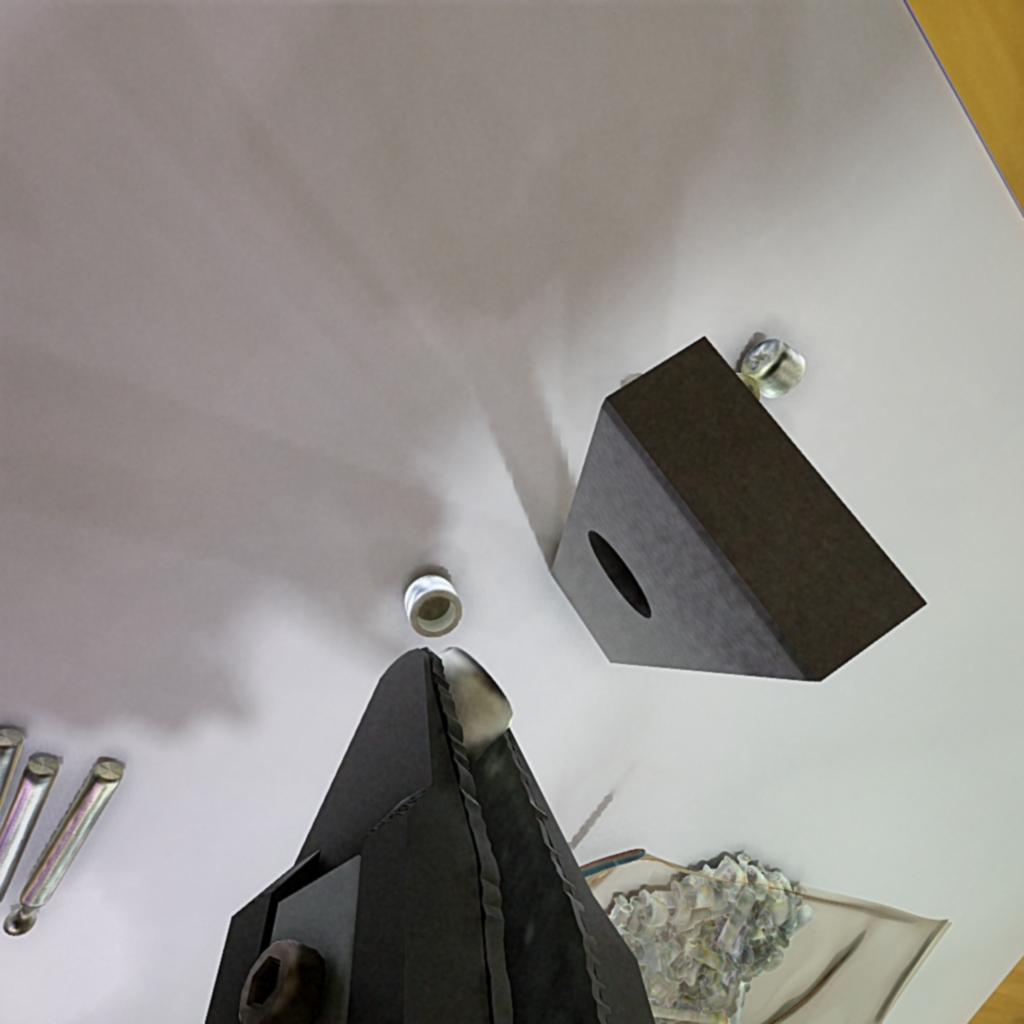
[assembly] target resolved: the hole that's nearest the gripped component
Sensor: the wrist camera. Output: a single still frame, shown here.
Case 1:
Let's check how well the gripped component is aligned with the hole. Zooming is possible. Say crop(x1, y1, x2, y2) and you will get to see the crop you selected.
crop(380, 400, 770, 790)
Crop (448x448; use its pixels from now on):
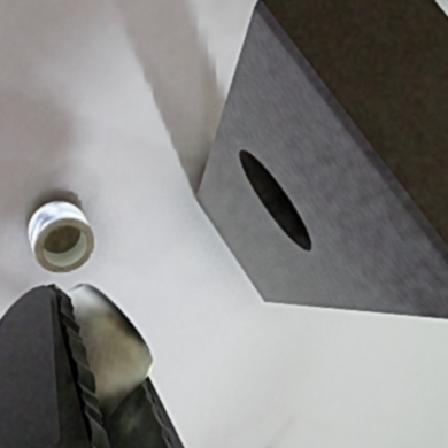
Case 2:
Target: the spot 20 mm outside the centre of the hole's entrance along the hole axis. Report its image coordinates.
(158, 277)
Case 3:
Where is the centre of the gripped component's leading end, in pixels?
(121, 319)
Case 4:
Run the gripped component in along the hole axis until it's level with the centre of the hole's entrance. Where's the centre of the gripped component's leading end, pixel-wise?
(290, 206)
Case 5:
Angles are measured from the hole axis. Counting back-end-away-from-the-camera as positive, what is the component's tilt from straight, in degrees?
-13 degrees
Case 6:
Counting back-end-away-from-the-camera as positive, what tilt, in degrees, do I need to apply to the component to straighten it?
13 degrees
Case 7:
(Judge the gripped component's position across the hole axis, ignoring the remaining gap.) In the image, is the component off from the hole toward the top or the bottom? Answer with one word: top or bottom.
bottom
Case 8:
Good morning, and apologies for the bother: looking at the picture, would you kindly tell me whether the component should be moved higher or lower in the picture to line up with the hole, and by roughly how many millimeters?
Higher, by 1.9 mm
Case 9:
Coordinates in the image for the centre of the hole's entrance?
(273, 200)
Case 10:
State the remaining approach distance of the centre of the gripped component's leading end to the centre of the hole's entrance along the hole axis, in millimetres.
26.9 mm
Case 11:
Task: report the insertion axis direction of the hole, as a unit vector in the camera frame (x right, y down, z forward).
[0.84, -0.53, 0.11]
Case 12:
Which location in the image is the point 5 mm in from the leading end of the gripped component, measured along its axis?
(92, 346)
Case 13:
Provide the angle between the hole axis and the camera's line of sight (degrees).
78
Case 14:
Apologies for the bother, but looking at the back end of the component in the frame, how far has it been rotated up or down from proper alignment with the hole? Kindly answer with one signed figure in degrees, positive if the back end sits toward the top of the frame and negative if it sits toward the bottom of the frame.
-9°
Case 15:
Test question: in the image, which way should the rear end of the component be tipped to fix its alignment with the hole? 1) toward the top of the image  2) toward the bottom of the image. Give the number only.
1
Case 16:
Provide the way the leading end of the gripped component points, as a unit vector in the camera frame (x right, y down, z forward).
[0.73, -0.58, 0.36]
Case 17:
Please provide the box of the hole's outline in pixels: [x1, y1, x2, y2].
[239, 150, 311, 250]
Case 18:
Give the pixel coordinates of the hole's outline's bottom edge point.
(309, 251)
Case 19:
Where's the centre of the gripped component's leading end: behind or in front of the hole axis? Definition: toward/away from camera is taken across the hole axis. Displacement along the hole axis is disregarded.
in front
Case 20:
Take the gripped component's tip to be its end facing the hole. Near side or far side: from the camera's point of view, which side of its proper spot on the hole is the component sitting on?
Near side
